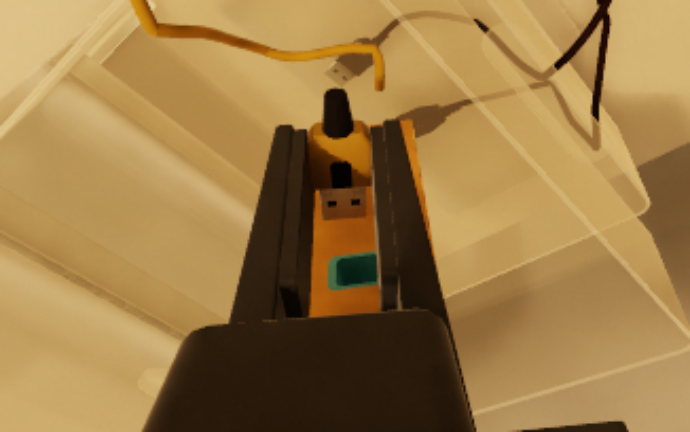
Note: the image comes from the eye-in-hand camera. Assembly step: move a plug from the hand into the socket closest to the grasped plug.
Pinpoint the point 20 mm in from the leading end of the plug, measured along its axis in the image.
(340, 157)
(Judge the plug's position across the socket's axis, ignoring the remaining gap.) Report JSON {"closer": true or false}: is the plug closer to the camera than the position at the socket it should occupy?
{"closer": false}
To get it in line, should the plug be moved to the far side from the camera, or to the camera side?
To the camera side, 7 mm.
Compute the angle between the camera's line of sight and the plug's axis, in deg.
43
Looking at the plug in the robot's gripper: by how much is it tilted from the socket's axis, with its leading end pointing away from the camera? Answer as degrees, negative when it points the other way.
+2
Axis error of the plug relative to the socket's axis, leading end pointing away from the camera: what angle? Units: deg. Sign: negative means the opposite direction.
+2
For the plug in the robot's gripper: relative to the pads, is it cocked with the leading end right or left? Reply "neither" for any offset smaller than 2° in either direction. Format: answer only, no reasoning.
neither
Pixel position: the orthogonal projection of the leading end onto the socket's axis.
(358, 229)
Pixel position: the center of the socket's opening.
(367, 268)
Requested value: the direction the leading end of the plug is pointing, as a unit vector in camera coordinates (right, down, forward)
[-0.01, 0.81, 0.59]
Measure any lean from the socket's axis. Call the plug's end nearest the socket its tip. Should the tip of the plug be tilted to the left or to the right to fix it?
The tip should be tilted to the right.
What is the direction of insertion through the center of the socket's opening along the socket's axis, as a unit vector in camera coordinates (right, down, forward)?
[0.11, 0.81, 0.58]
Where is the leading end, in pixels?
(345, 212)
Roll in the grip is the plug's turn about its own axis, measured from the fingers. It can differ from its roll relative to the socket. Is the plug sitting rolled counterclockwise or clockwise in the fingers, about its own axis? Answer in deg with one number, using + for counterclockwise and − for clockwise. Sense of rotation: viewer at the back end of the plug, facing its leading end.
+1
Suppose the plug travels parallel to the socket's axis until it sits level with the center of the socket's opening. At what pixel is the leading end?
(354, 251)
